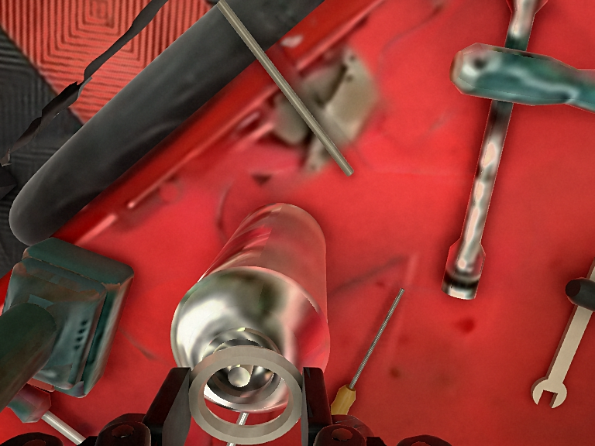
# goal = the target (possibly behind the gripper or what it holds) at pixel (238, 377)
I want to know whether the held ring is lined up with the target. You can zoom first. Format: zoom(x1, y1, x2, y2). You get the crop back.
zoom(180, 286, 340, 446)
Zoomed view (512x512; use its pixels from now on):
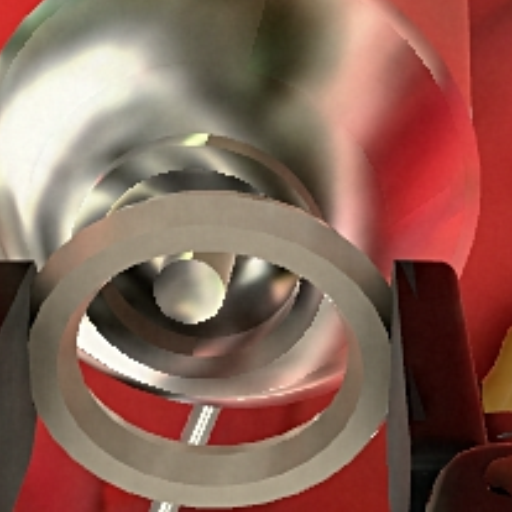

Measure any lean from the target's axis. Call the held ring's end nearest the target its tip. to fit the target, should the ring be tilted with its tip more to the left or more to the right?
right

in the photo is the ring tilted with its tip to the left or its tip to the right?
left

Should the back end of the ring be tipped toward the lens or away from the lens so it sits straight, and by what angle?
Toward the lens, 9°

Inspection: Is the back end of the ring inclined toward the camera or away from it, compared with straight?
The back end is inclined 9° away from the camera.

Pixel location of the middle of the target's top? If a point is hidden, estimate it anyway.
(188, 291)

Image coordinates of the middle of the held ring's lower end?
(215, 335)

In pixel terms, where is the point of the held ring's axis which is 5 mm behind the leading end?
(210, 369)

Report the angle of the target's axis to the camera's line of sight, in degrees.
33

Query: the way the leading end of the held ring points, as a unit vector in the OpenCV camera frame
[-0.02, -0.39, 0.92]

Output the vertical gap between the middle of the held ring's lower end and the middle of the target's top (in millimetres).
6.4

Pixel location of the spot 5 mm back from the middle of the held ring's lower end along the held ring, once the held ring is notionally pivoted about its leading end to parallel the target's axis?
(207, 362)

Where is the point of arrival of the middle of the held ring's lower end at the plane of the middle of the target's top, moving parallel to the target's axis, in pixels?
(223, 302)

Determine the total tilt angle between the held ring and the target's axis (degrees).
11
